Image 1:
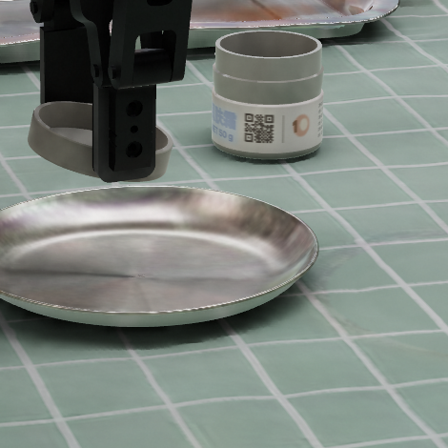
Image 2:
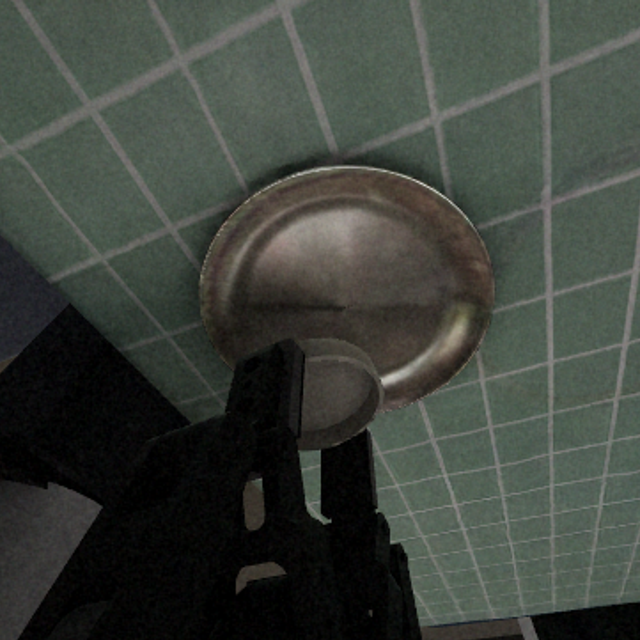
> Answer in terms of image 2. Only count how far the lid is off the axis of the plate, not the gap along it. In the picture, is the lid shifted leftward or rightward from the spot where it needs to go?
It's shifted leftward.

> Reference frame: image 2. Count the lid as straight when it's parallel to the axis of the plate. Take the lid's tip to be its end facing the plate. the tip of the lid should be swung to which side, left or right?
right

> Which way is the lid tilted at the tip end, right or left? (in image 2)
Left

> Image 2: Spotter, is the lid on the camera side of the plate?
No

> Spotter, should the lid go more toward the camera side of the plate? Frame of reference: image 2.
Yes

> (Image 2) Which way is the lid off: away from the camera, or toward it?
away
